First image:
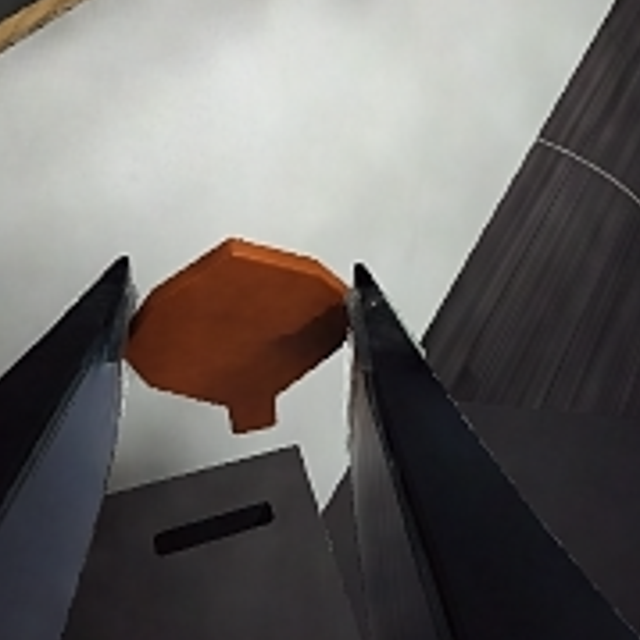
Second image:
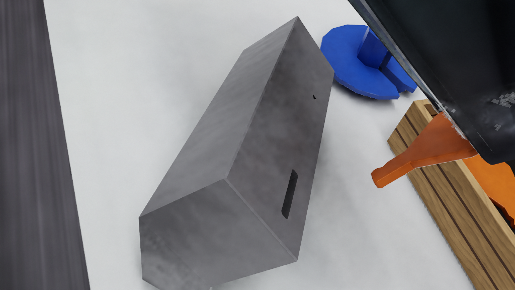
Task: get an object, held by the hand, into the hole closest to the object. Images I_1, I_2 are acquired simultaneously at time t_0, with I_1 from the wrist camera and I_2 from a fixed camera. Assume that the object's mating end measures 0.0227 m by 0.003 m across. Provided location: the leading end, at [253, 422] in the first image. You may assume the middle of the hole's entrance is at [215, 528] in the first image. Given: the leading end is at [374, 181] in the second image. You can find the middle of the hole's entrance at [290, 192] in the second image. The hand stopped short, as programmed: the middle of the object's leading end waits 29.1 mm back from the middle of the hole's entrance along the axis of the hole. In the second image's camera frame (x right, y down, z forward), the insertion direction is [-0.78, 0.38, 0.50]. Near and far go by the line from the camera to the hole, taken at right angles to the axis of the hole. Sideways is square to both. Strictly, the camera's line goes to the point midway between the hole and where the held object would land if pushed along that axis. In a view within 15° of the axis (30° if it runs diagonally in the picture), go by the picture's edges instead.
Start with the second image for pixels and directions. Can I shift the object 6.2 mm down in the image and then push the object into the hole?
Not yet. That move goes the wrong way. Swing the object's tail end 10 degrees down in the image and 12 degrees closer to the camera, pivoting on its leading end. Roll it 7 degrees counterclockwise, as seen from its tail end. Shift the object 6.2 mm up in the image. Then push it straight in.
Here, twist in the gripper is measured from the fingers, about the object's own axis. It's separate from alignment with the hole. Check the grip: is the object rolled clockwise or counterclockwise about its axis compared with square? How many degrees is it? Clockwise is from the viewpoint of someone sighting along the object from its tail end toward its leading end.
counterclockwise, 12 degrees
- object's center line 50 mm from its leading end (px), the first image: [234, 277]
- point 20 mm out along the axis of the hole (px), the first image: [234, 482]
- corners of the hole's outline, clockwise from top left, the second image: [292, 168], [298, 175], [287, 220], [280, 212]
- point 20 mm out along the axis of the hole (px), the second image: [340, 172]
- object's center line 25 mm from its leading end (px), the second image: [447, 137]
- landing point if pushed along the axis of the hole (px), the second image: [296, 209]
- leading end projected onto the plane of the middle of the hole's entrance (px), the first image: [225, 493]
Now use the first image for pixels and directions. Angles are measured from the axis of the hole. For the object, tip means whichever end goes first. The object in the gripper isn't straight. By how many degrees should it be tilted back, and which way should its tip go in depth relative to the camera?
12°, tip toward the camera
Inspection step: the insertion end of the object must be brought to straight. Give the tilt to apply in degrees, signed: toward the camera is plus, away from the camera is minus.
12°
